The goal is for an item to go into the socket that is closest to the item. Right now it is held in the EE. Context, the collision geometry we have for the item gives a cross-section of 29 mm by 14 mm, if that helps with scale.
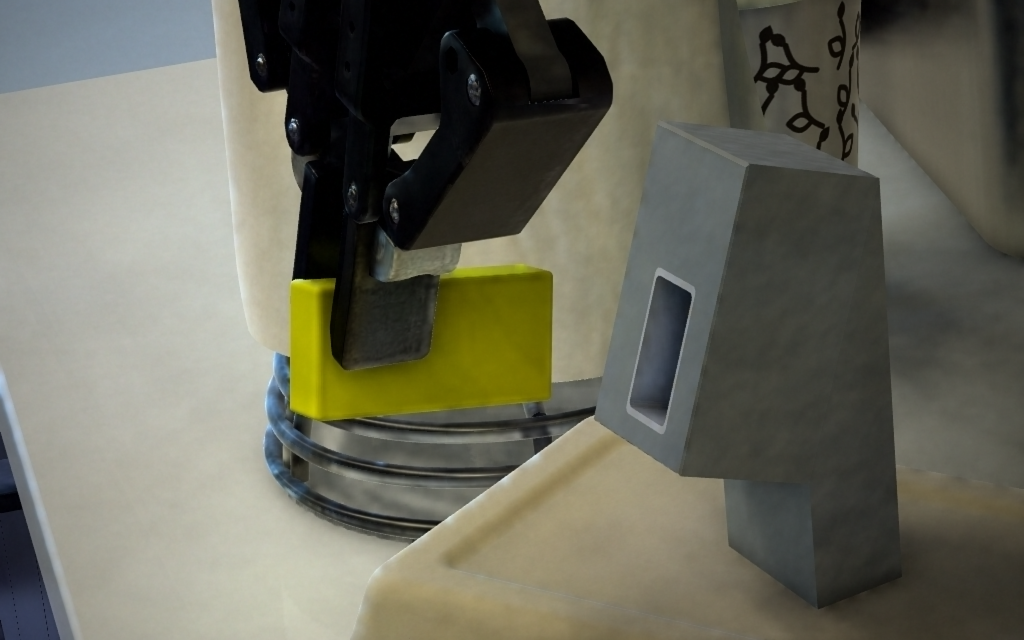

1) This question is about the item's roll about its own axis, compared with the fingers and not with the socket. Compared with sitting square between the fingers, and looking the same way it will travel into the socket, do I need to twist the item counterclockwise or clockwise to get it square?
clockwise

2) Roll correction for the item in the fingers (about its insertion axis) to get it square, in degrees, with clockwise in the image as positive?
22°

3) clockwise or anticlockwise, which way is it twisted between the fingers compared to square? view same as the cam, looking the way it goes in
anticlockwise

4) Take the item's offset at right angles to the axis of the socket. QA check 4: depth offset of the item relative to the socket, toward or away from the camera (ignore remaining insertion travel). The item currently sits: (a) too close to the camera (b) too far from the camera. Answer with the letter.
b

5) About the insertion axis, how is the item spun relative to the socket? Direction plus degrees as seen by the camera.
CCW 8°

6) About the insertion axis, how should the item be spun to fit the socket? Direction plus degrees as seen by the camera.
CW 8°

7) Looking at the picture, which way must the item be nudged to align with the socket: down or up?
Down

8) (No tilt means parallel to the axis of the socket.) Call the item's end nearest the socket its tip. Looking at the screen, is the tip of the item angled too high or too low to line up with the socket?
Too high

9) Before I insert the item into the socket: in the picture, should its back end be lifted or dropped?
Lifted

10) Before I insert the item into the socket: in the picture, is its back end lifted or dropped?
Dropped
